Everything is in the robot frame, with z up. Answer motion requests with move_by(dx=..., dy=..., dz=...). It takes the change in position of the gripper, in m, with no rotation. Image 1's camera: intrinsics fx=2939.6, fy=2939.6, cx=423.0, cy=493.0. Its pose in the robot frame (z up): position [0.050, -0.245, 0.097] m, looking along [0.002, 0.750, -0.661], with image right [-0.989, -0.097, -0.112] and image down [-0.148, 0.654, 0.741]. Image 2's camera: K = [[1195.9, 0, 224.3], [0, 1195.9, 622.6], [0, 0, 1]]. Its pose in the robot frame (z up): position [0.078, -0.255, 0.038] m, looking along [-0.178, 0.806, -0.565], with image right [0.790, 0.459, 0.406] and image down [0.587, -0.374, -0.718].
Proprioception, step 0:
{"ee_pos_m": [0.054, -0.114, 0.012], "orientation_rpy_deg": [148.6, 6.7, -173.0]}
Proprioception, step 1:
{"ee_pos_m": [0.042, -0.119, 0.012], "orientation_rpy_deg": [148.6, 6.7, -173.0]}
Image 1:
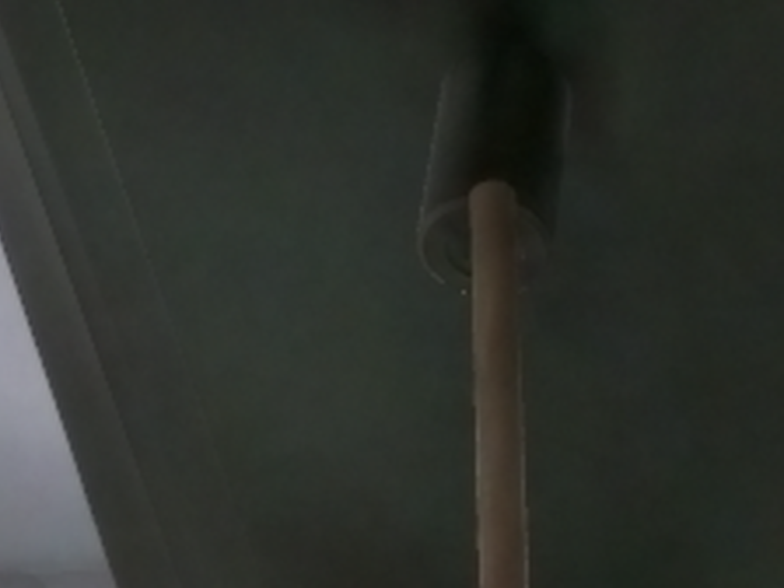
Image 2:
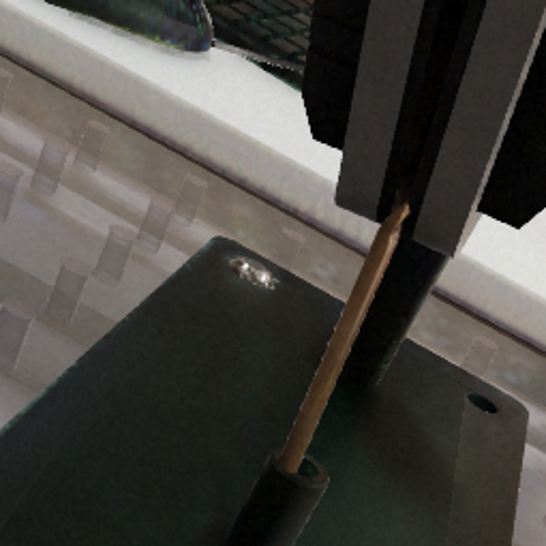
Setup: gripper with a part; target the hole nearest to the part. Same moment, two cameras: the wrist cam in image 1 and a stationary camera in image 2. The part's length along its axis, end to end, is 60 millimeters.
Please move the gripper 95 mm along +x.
move_by(dx=0.095, dy=0.000, dz=0.000)

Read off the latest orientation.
[148.6, 6.7, -173.0]

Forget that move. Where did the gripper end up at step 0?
[0.054, -0.114, 0.012]

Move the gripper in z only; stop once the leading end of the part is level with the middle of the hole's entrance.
move_by(dx=0.000, dy=0.000, dz=-0.002)
